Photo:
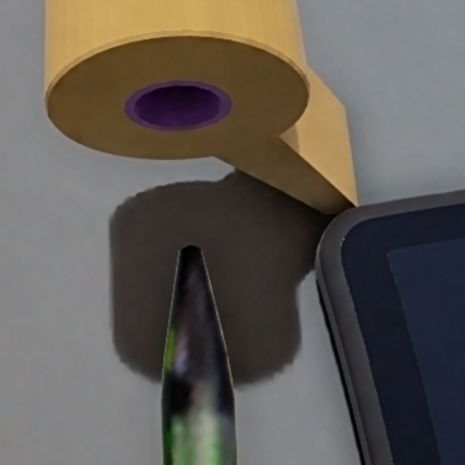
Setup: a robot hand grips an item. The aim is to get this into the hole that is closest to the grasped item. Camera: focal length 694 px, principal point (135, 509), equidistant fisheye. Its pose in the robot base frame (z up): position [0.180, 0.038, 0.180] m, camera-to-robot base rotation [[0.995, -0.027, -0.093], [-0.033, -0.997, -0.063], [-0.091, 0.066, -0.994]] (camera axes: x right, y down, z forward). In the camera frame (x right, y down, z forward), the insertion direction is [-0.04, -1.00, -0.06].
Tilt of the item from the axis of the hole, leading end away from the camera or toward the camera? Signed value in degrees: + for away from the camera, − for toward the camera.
0
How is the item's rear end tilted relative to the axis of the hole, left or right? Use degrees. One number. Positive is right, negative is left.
0
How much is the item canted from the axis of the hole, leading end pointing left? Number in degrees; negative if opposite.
0
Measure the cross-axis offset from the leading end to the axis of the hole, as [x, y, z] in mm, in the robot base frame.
[-0.4, 0.0, 3.1]
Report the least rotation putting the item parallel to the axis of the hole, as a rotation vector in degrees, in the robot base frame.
[0, 0, 0]
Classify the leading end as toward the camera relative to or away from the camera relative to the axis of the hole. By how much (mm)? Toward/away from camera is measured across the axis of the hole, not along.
Away, 3.1 mm
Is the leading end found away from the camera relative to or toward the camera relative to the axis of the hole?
Away
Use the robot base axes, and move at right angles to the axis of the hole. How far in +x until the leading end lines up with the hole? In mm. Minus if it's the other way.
-0.4
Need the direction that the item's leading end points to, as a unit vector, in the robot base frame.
[-0.01, 1.00, 0.00]
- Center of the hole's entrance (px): (178, 107)
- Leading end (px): (189, 243)
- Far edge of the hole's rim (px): (179, 127)
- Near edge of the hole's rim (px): (176, 85)
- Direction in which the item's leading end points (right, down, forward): [-0.04, -1.00, -0.06]
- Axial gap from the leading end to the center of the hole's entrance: 19.0 mm
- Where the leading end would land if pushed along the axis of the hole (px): (181, 117)
